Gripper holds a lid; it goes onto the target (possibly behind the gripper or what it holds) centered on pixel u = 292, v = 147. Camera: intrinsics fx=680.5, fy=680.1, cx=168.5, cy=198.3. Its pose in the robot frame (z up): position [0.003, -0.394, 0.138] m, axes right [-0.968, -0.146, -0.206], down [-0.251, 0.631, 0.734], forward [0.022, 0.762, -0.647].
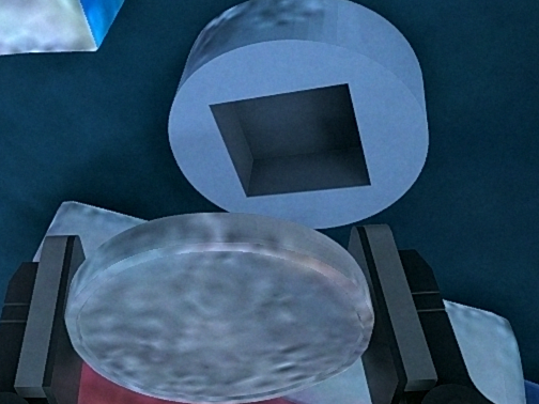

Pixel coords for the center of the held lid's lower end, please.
(218, 307)
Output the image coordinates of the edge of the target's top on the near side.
(313, 39)
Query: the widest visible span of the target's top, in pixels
259 px
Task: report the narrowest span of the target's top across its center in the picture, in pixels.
187 px
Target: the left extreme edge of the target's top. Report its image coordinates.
(166, 128)
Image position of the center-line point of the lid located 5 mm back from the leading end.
(219, 328)
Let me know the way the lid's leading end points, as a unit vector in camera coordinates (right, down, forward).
[0.02, -0.74, 0.67]
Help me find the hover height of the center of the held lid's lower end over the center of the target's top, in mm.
40.7 mm
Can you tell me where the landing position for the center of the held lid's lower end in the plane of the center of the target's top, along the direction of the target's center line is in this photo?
(245, 167)
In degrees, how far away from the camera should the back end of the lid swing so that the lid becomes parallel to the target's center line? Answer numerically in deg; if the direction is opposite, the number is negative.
+1
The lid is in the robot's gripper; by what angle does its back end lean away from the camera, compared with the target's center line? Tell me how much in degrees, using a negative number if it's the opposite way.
-1
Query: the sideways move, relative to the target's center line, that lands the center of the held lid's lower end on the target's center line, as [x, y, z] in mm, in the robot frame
[-8.8, -10.5, 0.0]
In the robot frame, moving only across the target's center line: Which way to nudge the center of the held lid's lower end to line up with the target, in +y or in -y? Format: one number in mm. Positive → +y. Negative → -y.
-10.5
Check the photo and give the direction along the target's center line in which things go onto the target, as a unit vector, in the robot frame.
[0.00, 0.00, -1.00]
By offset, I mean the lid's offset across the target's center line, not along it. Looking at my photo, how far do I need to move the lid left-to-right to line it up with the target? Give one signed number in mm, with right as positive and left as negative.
+10.2 mm
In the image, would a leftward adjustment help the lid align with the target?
No
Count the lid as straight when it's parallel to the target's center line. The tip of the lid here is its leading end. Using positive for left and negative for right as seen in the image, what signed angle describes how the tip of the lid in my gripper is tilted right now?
11°
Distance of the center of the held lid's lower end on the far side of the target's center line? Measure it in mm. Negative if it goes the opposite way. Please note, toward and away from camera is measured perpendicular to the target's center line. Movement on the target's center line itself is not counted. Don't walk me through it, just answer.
+9.1
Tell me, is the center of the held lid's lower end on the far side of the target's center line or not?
yes
